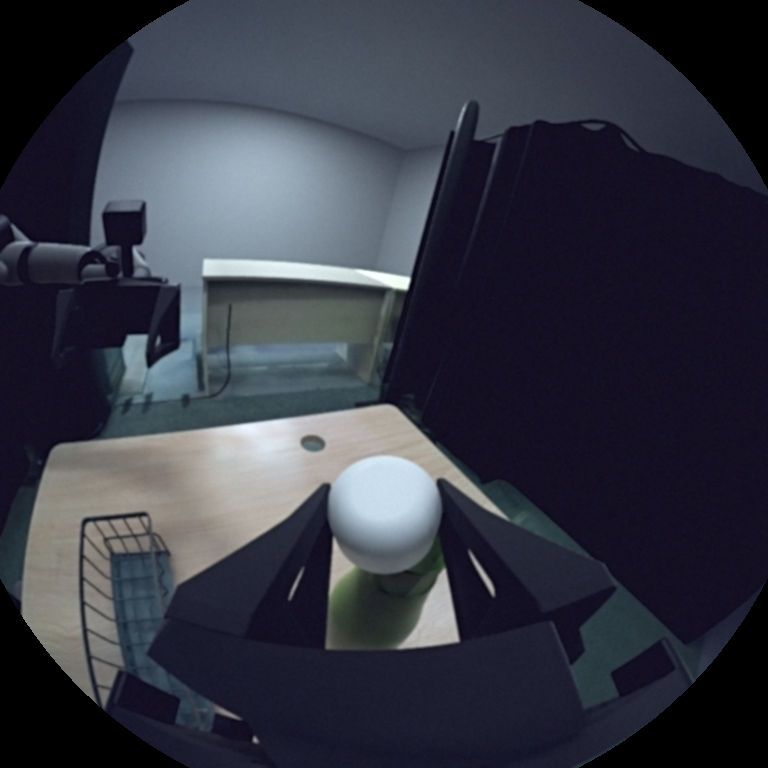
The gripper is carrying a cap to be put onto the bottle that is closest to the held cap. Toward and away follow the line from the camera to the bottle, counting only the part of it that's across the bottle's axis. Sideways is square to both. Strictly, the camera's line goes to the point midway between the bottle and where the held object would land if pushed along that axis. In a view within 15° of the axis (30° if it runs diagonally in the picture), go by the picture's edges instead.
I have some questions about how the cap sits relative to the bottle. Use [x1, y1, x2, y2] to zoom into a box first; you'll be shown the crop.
[250, 420, 500, 670]
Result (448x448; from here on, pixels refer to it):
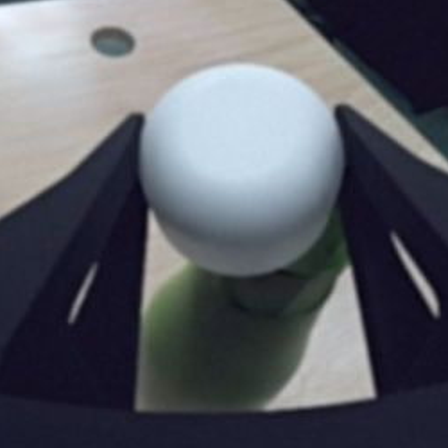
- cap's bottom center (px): (241,191)
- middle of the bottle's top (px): (299,216)
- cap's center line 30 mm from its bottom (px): (241,128)
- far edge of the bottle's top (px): (320,168)
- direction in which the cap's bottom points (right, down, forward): [0.00, 0.79, 0.62]
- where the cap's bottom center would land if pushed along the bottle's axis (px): (233,208)

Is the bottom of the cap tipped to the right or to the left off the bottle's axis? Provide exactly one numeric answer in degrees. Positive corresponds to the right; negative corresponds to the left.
+7.7

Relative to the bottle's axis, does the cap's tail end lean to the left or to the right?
left

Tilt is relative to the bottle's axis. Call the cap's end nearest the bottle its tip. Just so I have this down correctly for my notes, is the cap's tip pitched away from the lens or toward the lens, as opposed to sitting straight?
Away

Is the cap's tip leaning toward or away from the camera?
It's leaning away from the camera.
